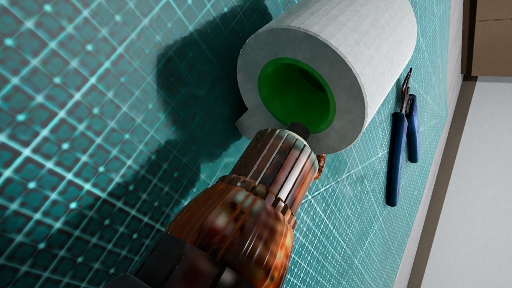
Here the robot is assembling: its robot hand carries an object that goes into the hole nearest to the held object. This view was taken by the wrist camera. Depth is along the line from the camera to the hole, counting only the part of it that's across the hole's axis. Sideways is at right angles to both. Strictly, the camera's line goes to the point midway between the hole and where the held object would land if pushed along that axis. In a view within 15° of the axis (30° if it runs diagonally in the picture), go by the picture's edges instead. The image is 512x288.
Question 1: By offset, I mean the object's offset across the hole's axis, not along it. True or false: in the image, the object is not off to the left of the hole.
True
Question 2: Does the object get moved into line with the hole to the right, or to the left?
left
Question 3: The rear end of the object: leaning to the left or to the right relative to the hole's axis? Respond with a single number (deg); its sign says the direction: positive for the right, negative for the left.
7.7
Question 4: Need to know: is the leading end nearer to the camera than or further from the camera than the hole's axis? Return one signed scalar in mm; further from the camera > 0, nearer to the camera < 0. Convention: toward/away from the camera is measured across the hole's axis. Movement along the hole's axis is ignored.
6.5
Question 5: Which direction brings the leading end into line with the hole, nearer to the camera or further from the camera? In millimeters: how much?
6.5 mm nearer
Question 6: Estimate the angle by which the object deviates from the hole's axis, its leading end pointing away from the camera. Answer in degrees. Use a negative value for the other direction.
-4.8
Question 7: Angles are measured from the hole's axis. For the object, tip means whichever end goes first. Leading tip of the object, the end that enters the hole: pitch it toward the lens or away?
Away
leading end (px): (299, 129)
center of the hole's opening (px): (294, 98)
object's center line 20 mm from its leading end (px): (266, 185)
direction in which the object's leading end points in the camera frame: [0.49, -0.73, 0.48]
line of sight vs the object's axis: 54.8°
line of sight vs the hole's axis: 45.8°
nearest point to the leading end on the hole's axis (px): (291, 101)
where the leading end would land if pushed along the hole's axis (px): (301, 127)
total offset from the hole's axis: 9.4 mm
